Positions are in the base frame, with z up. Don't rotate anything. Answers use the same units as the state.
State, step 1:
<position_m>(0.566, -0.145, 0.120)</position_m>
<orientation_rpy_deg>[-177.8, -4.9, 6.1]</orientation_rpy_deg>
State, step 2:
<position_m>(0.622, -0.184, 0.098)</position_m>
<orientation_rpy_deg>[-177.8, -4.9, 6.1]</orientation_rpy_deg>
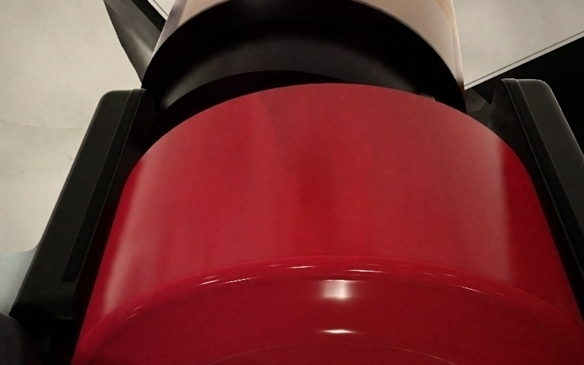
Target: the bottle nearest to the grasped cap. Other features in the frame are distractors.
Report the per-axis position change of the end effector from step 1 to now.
(0.056, -0.039, -0.022)
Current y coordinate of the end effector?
-0.184 m
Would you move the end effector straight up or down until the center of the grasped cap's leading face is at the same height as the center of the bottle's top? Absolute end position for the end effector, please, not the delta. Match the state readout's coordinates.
(0.622, -0.184, 0.088)
